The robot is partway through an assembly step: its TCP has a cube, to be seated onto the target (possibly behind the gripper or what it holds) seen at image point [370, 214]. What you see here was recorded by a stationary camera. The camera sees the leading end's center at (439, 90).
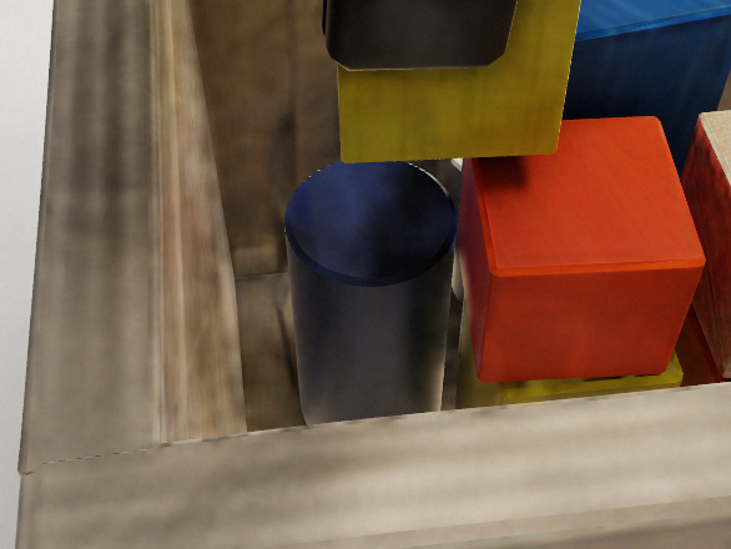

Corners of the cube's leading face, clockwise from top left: (335, 31), (525, 22), (557, 156), (341, 166)
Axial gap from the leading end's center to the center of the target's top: 31.3 mm
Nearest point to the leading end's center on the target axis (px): (370, 73)
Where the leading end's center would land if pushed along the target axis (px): (430, 230)
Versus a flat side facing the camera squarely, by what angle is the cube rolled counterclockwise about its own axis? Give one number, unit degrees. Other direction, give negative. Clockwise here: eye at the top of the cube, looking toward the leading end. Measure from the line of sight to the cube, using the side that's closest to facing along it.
7
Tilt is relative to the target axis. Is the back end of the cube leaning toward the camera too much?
No
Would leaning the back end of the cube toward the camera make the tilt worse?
No
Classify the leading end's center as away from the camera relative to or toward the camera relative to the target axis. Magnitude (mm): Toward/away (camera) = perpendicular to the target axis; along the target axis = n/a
3.2 mm toward
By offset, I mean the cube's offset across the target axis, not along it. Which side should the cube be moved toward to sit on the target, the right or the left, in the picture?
left
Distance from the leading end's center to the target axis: 10.5 mm
